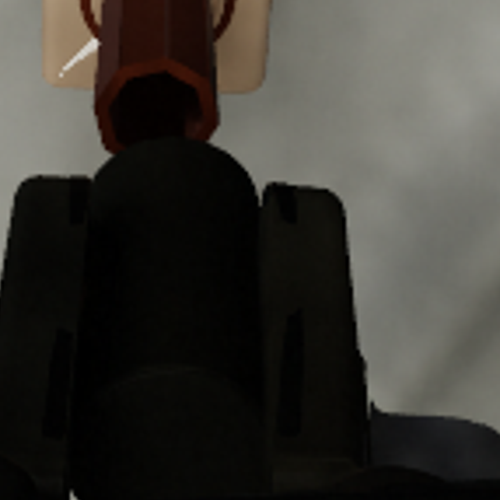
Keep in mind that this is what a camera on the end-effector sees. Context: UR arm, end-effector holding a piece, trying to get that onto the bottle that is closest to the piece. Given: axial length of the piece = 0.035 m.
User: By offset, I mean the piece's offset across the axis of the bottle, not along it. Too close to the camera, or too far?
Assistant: Too far.
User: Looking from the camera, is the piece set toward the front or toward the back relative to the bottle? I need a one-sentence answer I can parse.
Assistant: It is set toward the back.
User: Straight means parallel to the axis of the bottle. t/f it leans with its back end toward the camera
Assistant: false
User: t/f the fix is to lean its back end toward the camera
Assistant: true
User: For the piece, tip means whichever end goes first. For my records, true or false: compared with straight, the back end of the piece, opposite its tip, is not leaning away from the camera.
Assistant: False
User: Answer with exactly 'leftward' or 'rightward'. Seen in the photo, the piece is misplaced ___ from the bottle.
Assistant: rightward
